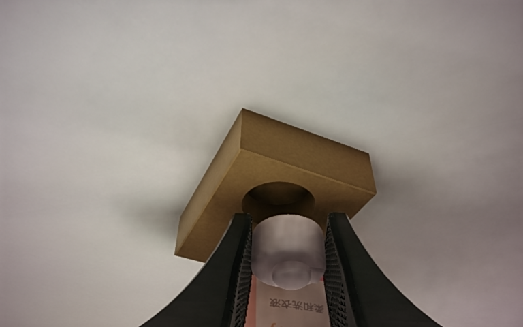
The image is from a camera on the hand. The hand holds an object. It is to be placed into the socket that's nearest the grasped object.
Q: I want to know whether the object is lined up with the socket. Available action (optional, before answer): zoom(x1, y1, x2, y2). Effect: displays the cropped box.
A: zoom(220, 167, 380, 327)
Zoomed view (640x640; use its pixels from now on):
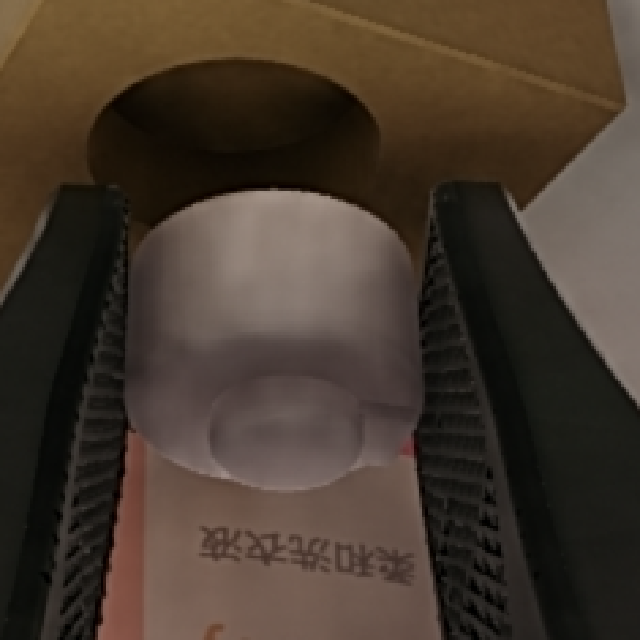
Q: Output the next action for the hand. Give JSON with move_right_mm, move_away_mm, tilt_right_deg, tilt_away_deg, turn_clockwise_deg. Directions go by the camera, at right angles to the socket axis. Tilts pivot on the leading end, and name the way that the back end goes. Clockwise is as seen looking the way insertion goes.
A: {"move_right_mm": -3.0, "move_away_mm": -4.4, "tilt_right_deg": 0, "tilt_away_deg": 0, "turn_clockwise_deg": 0}
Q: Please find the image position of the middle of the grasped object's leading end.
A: [270, 270]
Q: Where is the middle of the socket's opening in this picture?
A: [234, 155]
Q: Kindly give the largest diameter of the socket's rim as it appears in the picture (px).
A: 297
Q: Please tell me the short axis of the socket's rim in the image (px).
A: 184
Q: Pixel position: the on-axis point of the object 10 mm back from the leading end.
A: [272, 367]
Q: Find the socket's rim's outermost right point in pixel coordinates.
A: [383, 152]
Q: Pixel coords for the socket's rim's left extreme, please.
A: [86, 158]
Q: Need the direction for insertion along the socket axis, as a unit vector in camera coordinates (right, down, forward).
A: [0.01, -0.73, 0.68]
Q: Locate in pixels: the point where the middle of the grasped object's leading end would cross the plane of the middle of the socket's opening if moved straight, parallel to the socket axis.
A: [268, 185]
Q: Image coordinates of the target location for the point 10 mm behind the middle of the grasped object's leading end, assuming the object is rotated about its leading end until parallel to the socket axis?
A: [273, 367]
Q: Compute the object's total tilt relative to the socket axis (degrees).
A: 0.4
